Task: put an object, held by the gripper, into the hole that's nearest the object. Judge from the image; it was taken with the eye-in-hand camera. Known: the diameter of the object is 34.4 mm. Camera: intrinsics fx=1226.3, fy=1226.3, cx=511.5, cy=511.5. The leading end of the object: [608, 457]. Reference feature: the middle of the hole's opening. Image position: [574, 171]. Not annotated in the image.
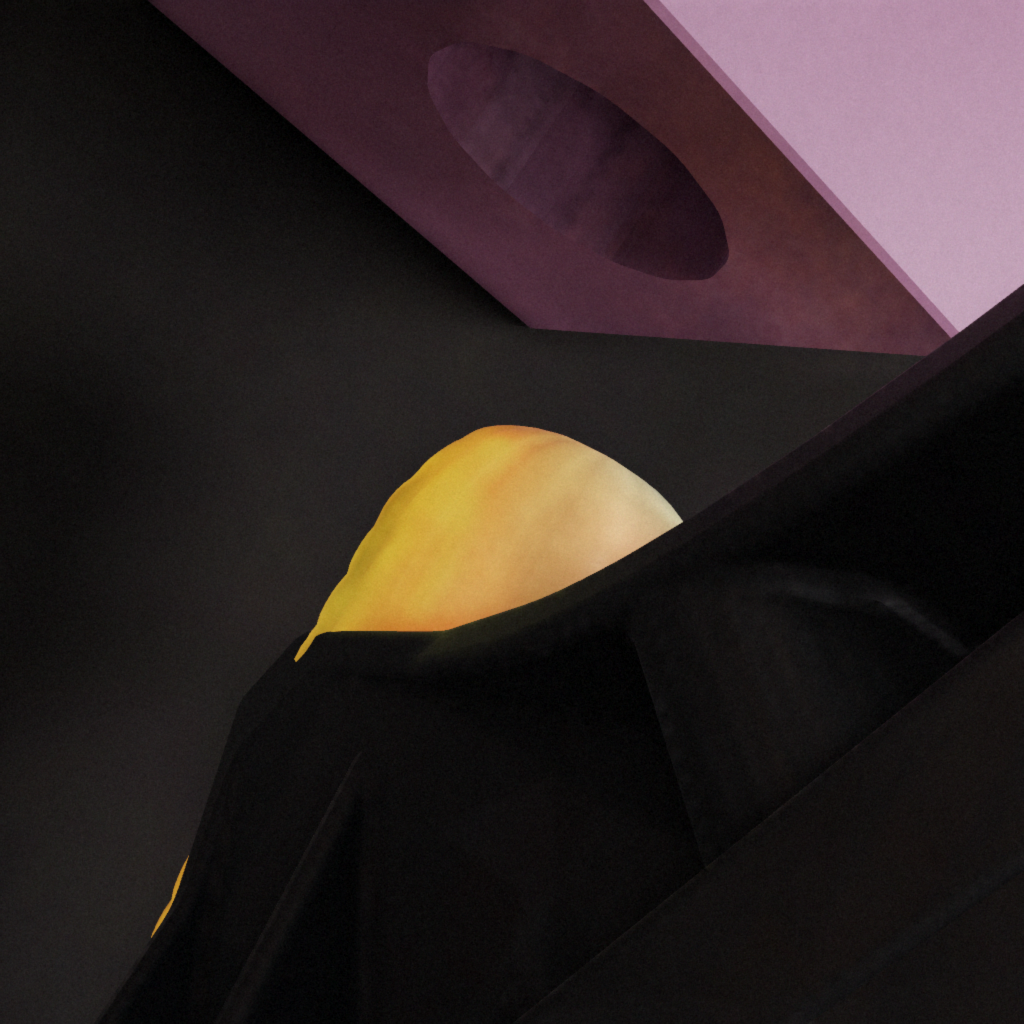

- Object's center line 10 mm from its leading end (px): [558, 544]
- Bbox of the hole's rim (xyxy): [427, 42, 728, 280]
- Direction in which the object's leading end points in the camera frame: [0.50, -0.86, 0.07]
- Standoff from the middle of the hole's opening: 0.025 m
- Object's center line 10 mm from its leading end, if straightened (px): [554, 541]
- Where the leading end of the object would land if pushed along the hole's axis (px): [737, 259]
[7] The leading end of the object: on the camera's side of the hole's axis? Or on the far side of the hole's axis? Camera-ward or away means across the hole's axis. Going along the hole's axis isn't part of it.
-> Camera's side
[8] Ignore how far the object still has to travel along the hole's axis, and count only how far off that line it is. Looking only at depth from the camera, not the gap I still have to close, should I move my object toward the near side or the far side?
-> Toward the far side.
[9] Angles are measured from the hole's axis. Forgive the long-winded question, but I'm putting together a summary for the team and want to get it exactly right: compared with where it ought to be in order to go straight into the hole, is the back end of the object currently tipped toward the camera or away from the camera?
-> Away
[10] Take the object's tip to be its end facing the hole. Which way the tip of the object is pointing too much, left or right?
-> It points too much to the left.
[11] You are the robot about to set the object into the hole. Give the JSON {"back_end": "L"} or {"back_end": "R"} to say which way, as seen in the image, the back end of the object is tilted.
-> {"back_end": "R"}
